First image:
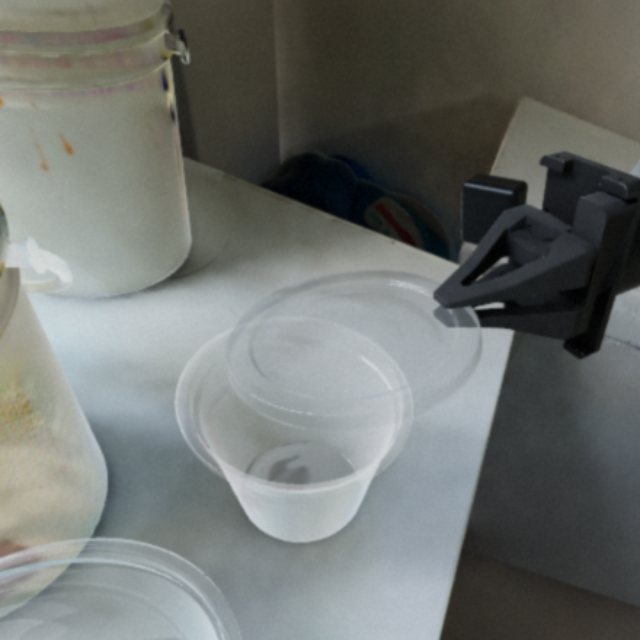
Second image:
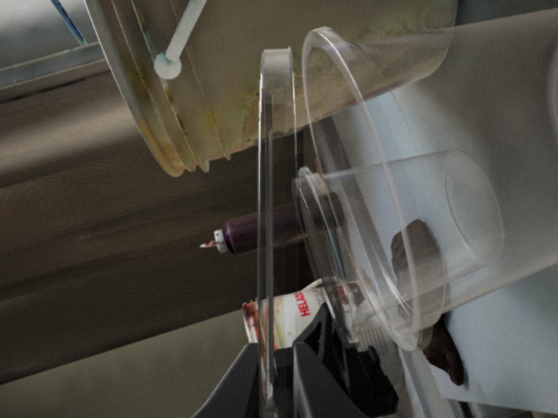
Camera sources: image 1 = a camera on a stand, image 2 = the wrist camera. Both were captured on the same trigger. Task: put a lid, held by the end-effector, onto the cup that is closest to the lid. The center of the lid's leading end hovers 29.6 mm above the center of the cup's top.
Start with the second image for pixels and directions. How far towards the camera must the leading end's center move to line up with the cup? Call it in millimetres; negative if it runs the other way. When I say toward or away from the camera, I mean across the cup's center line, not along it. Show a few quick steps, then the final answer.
The second image: leading end at (288, 254), cup at (350, 193)
The first image: leading end at (357, 341), cup at (303, 394)
Let g be the gap along the axis, d the offset away from the second image's camera, and s the offset downward in the second image
s ≈ 13.3 mm
In the second image it looks 24.3 mm out along the axis: 0.98 g + 0.19 d - 0.01 s = 24.3
In the first image it looks 27.0 mm out along the axis: 0.63 g - 0.58 d - 0.51 s = 27.0
Solving: g = 29.9 mm, d = -25.7 mm
Final answer: -25.7
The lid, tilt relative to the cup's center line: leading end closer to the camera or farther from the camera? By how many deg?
1 degree closer
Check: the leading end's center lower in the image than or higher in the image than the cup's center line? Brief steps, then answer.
Leading end at (288, 254), cup at (350, 193)
Gap along the axis ≈ 29.6 mm
Pushed straight on, it lands at (376, 226)
Its miss has a component of 38.5 px down in the image
Scale that way ≈ 2.89 px/mm
Offset = 38.5 / 2.89 = 13.3 mm
Final answer: lower
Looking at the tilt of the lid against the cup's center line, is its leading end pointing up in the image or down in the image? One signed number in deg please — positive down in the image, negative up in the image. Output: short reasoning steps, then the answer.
Leading end at (288, 254)
10 mm back along its center line: (256, 254)
If it were straight, that would be at (257, 263)
The difference has a component of 9.3 px up in the image
At about 3.17 px/mm, that's 9.3 / 3.17 = 2.9 mm
Its back end leans asin(2.9 / 10) = 17° that way, so its leading end points down in the image
Final answer: +17
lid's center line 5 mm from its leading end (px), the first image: (356, 333)
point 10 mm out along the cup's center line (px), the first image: (302, 381)
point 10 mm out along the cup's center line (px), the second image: (325, 201)
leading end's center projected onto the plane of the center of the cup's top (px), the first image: (352, 380)
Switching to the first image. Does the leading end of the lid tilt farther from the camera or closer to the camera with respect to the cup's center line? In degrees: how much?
10 degrees closer
